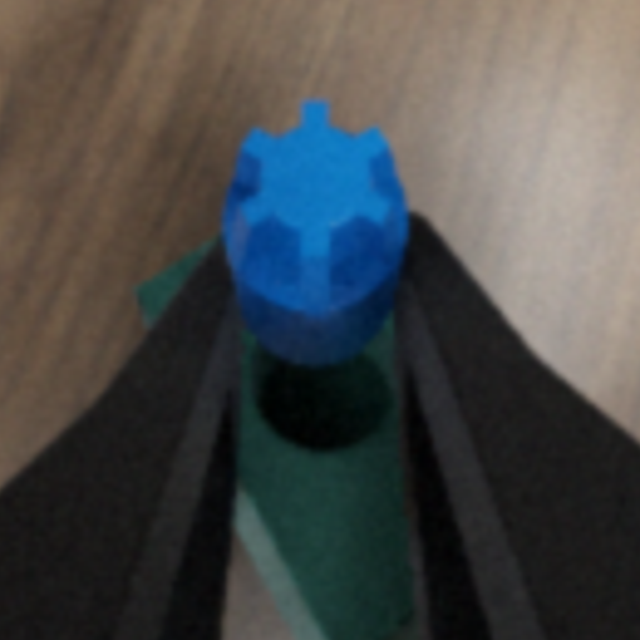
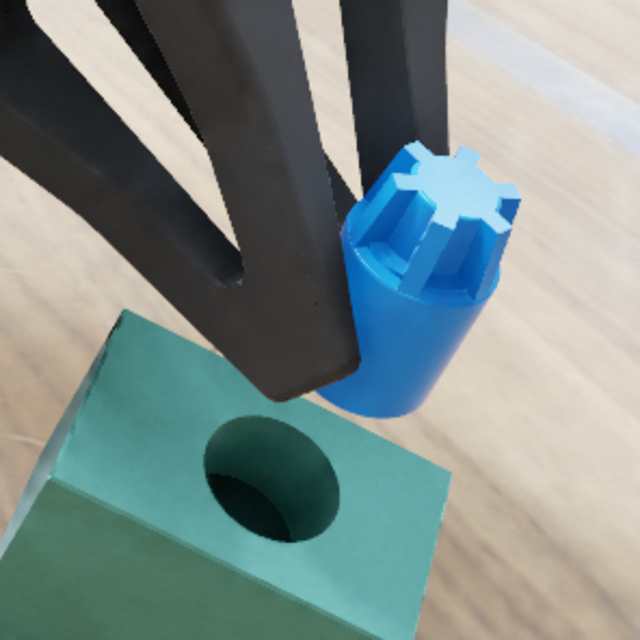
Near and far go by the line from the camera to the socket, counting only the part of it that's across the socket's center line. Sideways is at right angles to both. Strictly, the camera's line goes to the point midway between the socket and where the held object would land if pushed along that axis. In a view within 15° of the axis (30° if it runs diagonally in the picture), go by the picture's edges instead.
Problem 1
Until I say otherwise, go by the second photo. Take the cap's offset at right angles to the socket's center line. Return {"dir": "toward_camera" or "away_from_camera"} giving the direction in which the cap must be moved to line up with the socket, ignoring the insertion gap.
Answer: {"dir": "toward_camera"}
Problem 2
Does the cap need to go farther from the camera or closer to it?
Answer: Closer to the camera, by 0.7 mm.
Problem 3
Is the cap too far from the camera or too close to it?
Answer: Too far from the camera, by 0.7 mm.
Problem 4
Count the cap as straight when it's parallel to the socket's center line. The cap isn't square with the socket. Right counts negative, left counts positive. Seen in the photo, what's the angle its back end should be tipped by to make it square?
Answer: -7.2°
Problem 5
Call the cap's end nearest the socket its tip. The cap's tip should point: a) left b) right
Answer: a
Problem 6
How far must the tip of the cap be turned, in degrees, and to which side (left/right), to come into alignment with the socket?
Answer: 7.2 degrees, left
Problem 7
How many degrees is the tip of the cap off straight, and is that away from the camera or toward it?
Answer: 1.6°, toward the camera
